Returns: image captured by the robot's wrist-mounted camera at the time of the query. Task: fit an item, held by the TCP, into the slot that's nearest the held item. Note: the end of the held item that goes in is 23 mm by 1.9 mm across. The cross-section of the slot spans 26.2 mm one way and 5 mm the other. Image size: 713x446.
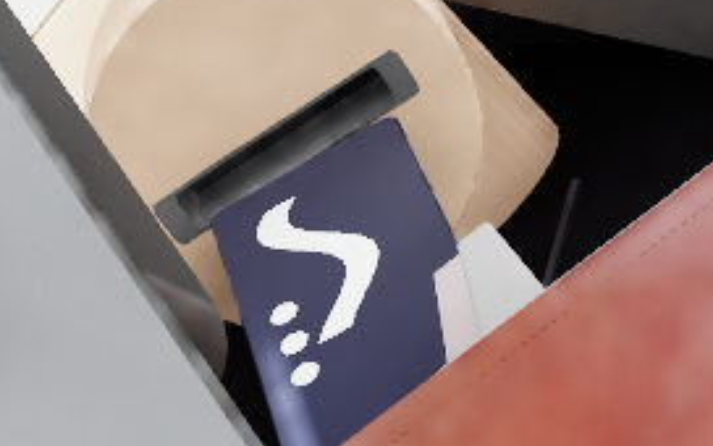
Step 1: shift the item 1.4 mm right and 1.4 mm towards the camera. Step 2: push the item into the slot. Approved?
No. That move goes the wrong way. Tilt the item's back end 5.2° left and 12.2° towards the camera, pivoting on its leading end. Twist it 4.1° counterclockwise, as seen from its back end. Move the item 1.4 mm left and 1.4 mm towards the camera. Then slide it straight in.
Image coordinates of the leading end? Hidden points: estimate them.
(303, 169)
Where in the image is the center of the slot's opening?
(285, 148)
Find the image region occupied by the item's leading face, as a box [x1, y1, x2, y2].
[206, 109, 400, 228]
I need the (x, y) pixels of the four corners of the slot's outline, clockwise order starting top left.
(172, 196), (373, 64), (398, 100), (199, 230)
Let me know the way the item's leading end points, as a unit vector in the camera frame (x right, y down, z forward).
[-0.27, -0.60, 0.76]
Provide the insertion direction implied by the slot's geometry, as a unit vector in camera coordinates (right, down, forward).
[-0.15, -0.45, 0.88]
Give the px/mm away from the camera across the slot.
8.7
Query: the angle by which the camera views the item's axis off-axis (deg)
33.7
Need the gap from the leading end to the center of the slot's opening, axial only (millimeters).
3.7
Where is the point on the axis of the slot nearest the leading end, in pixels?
(287, 160)
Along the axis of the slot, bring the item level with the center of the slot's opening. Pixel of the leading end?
(300, 157)
